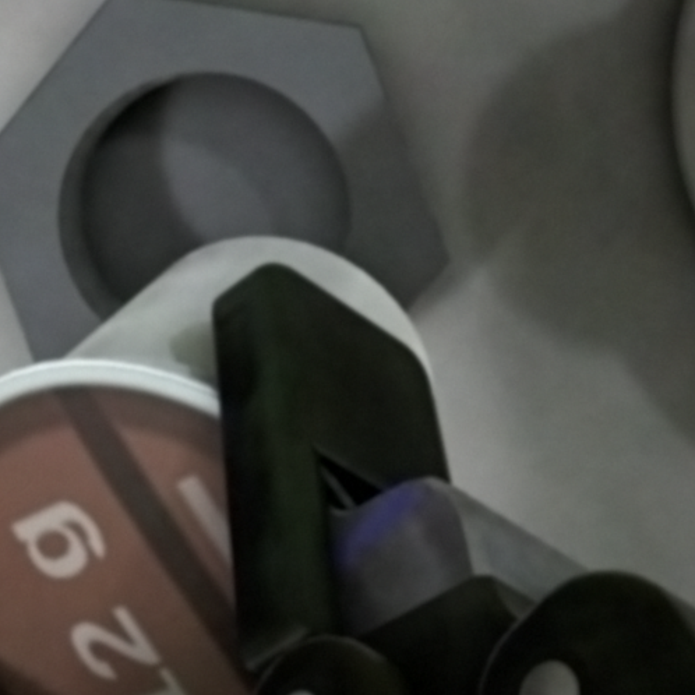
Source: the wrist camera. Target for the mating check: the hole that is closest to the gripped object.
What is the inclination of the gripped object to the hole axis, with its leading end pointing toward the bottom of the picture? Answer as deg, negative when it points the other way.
-17
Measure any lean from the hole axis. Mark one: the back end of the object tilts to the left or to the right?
left
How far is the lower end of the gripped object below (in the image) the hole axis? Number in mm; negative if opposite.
16
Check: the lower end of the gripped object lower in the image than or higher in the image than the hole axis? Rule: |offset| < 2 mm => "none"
Lower
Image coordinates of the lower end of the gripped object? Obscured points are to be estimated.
(280, 378)
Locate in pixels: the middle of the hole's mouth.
(202, 217)
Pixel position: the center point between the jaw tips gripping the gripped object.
(129, 444)
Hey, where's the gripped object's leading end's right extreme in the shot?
(437, 401)
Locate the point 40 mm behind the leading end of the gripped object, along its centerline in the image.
(157, 573)
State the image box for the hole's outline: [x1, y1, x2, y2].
[57, 70, 351, 364]
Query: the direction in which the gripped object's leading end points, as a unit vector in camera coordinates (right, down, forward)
[0.37, -0.31, 0.88]
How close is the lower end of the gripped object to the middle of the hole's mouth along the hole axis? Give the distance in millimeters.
Hard to tell when looking along the axis: roughly 17 to 39 mm. A side view would help.
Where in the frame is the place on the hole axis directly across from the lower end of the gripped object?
(179, 236)
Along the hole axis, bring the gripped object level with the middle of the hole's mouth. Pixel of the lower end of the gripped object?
(289, 340)
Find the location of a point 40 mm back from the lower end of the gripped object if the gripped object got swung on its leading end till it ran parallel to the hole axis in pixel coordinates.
(261, 457)
